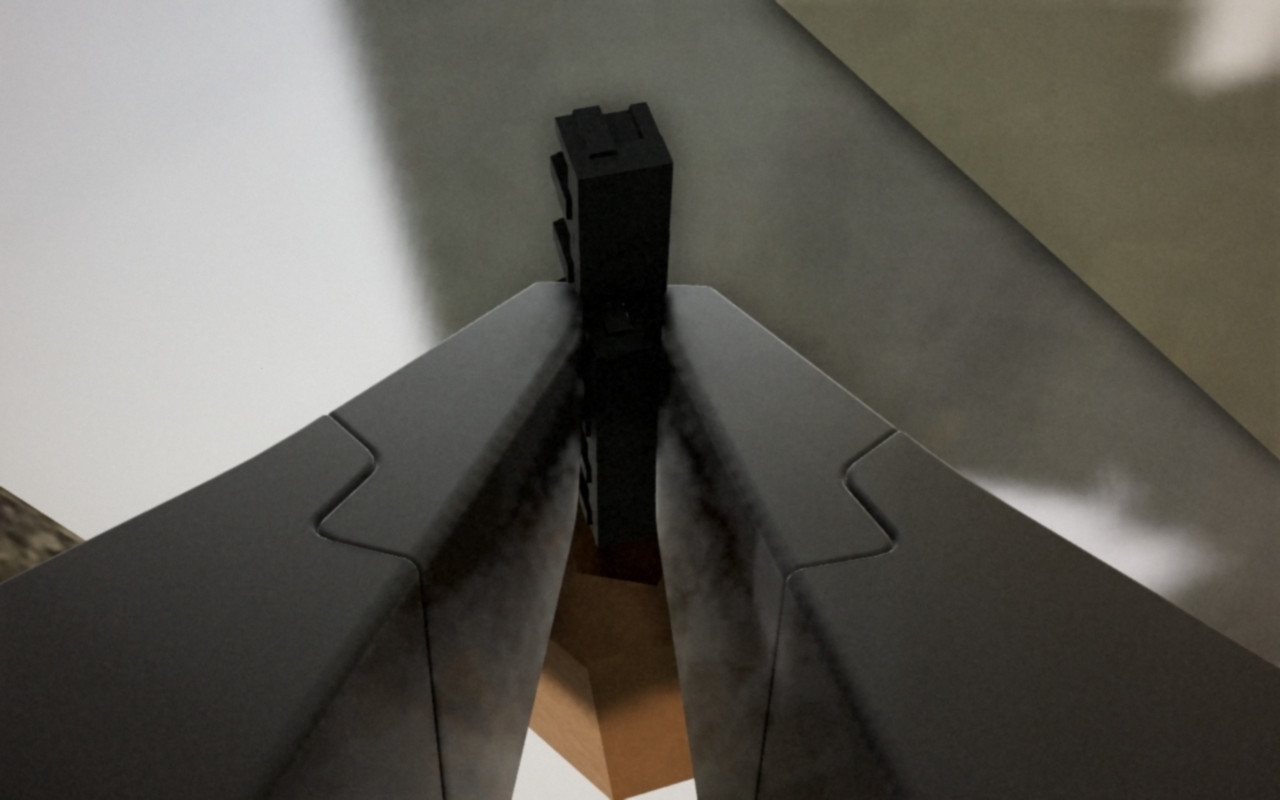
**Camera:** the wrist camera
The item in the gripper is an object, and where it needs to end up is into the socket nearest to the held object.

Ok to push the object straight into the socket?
No. Swing the object's back end 5.0 deg to the left and 6.0 deg further from the camera, pivoting on its leading end. Twist it 29.7 deg clockwise, as seen from its back end. Shift the object 2 mm nearer to the camera. Then push it straight in.
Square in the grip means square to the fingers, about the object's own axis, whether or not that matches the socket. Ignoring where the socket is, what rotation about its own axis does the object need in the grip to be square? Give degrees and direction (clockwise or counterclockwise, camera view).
17.0° clockwise
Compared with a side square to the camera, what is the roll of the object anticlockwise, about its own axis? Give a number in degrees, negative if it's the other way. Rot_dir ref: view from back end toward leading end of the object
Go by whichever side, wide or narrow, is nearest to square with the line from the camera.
16.6
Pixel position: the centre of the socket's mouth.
(624, 544)
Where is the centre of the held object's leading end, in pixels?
(624, 512)
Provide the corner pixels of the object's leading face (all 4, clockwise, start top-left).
(579, 492), (650, 476), (670, 534), (597, 551)
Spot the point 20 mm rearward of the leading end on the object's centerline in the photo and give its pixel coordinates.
(627, 381)
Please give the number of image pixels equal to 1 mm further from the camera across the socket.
8.6
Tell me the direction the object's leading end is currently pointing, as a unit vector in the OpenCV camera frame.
[-0.02, 0.61, 0.79]
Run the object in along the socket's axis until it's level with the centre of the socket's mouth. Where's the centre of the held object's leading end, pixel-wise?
(625, 524)
